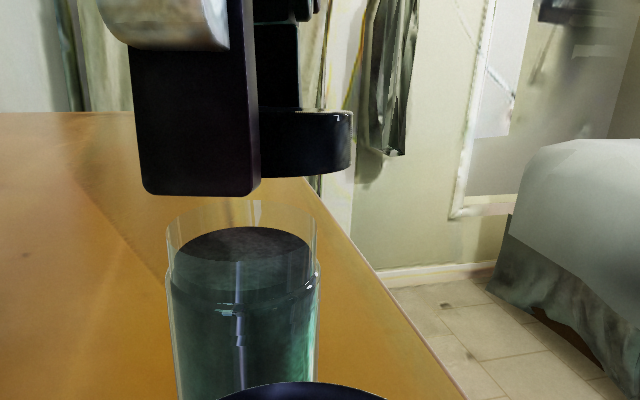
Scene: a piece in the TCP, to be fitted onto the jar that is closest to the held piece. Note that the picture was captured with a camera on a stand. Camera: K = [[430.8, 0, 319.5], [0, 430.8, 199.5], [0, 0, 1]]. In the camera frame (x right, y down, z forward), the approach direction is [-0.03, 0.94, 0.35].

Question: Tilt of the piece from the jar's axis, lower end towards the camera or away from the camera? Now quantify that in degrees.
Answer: towards, 7°
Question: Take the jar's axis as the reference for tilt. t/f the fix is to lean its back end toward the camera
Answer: true
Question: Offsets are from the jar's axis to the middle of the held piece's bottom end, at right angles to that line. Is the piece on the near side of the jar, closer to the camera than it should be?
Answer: Yes
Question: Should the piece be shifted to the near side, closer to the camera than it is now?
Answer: No
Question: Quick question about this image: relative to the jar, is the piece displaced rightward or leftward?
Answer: It's displaced rightward.
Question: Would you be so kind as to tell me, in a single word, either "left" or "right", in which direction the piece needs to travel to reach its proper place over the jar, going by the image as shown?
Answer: left
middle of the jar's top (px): (244, 253)
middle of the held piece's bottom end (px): (261, 161)
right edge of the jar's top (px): (311, 250)
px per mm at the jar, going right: 3.7
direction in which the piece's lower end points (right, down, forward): [-0.03, 0.97, 0.23]
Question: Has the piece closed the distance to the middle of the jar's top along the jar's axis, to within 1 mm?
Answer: no
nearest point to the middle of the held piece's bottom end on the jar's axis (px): (241, 160)
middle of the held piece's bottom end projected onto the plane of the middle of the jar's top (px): (263, 255)
